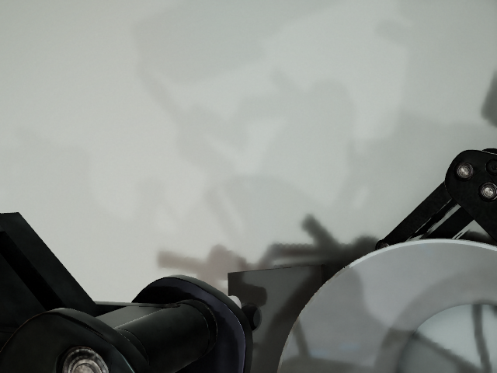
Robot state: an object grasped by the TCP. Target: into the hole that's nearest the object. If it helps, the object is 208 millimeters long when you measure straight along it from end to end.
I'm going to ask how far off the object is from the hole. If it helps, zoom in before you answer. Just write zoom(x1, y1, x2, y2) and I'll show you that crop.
zoom(190, 230, 300, 340)
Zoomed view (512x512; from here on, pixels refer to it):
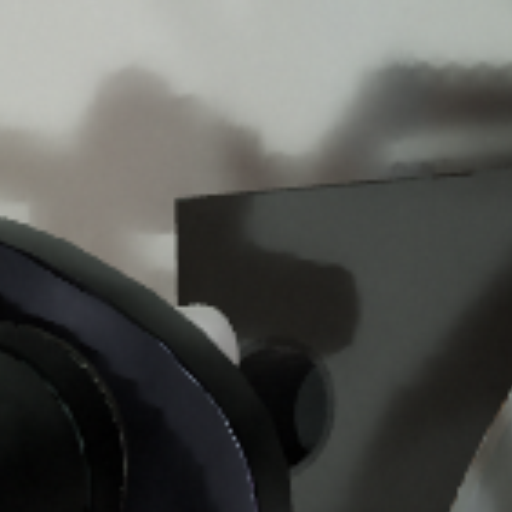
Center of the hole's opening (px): [274, 409]
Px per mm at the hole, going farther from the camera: 10.4
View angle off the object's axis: 38°
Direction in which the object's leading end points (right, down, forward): [0.59, 0.09, 0.80]
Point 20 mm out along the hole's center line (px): [154, 403]
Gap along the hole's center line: 29 mm
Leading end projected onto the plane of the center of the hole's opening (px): [370, 373]
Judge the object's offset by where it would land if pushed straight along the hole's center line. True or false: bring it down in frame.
True
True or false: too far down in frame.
False
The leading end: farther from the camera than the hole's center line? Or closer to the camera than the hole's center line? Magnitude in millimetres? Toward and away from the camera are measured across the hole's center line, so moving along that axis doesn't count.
Closer, 9 mm
